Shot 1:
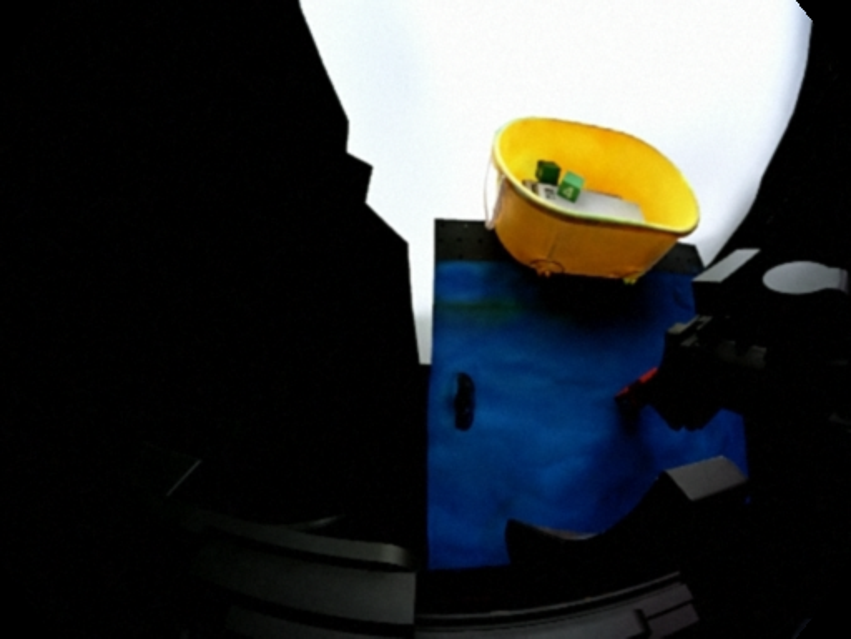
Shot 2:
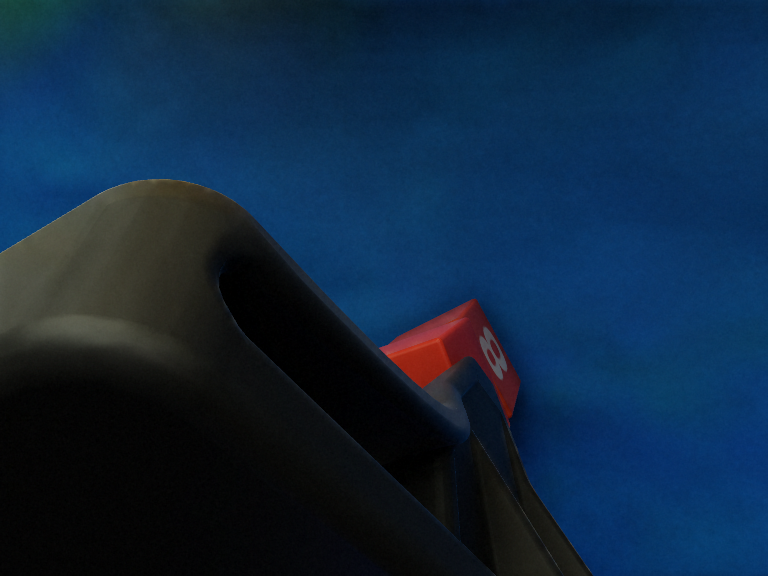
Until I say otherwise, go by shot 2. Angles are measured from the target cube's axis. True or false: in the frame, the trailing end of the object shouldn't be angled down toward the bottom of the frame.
False
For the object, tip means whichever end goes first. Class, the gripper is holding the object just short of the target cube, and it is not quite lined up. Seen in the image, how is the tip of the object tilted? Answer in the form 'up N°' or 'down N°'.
down 3.6°
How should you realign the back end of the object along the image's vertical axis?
Tilt it down
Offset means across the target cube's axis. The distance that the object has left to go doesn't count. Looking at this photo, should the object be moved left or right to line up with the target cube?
It should be moved left.
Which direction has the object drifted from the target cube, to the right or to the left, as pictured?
It has drifted to the right.
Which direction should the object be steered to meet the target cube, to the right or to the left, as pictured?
It should be steered to the left.
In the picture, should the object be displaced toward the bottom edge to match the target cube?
Yes
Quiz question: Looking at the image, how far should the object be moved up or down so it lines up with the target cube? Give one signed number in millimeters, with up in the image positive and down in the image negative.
-2 mm
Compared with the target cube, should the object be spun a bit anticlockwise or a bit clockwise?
anticlockwise
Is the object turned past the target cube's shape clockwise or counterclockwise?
clockwise
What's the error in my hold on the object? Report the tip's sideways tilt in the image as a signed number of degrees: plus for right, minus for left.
2.6°
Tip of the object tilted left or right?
Right
